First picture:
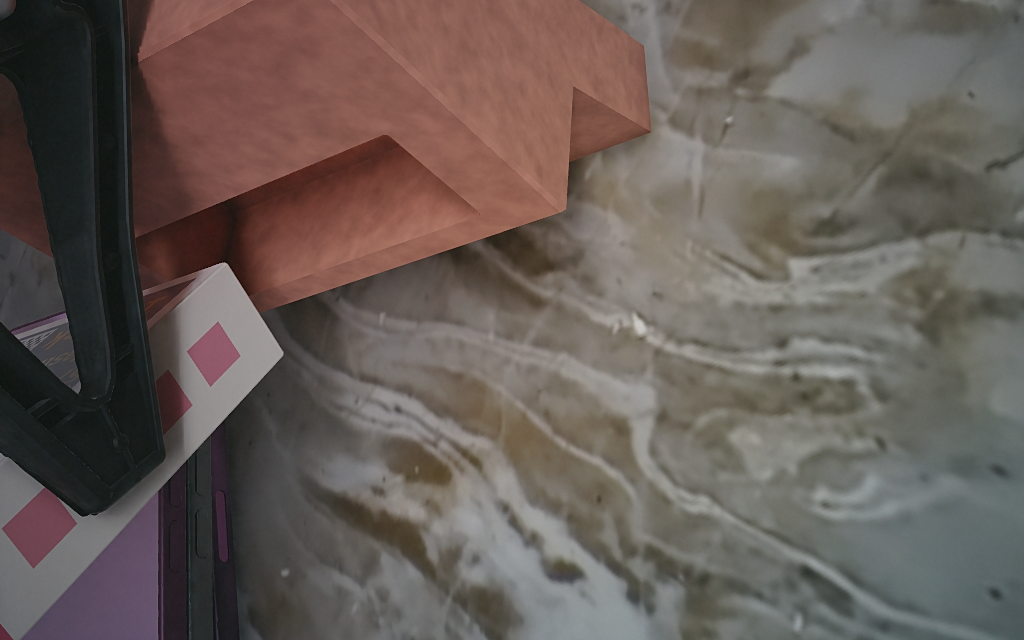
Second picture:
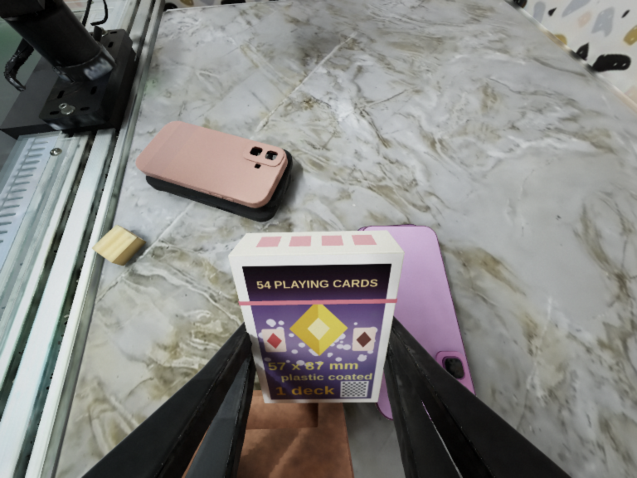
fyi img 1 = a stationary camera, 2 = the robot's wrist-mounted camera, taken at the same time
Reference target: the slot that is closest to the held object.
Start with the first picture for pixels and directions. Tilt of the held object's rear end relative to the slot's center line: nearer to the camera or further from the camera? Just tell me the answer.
nearer

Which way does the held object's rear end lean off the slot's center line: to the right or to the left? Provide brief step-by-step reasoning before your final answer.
Leading end at (142, 343)
10 mm back along its center line: (108, 374)
If it were straight, that would be at (129, 392)
The difference has a component of 24.2 px to the left
At about 5.85 px/mm, that's 24.2 / 5.85 = 4.1 mm
Its rear end leans asin(4.1 / 10) = 24° that way, so its leading end points to the right
Answer: left

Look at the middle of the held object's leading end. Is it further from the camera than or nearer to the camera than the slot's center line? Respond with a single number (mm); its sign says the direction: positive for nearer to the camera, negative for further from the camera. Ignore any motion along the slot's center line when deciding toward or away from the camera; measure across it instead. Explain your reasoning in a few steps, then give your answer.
The first picture: leading end at (142, 343), slot at (289, 231)
The second picture: leading end at (320, 383), slot at (260, 410)
Let g be the gap along the axis, d the offset away from the first picture's camera, and s the offset to the right in the first picture
s ≈ -20.6 mm
In the first picture it looks 25.7 mm out along the axis: 0.85 g + 0.53 d + 0.03 s = 25.7
In the second picture it looks 33.3 mm across the axis (right is positive): 0.94 d - 0.34 s = 33.3
Solving: g = 13.5 mm, d = 28.0 mm
Answer: -28.0

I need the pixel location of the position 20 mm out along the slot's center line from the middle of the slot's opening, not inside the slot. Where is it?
(269, 332)

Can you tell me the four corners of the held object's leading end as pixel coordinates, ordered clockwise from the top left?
(13, 334), (227, 259), (286, 353), (71, 413)

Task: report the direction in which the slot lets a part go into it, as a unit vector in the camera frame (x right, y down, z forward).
[0.07, -0.87, 0.49]

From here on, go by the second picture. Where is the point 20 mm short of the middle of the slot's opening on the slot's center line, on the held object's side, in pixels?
(260, 373)

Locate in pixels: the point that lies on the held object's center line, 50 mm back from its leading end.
(318, 319)

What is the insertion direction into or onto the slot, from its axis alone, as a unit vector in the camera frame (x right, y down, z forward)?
[0.03, 0.99, -0.10]

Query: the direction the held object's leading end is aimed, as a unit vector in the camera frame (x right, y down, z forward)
[0.02, 0.91, 0.42]

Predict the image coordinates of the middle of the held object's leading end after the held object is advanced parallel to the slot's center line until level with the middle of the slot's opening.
(321, 409)

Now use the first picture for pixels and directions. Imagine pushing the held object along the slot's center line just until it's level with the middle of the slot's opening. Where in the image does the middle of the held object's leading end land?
(158, 281)

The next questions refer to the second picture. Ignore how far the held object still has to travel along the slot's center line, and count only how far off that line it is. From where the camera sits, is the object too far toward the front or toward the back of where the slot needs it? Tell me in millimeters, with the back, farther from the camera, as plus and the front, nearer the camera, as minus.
-5.4 mm

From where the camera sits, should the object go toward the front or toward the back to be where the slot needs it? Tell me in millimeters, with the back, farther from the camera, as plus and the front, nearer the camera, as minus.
+5.4 mm
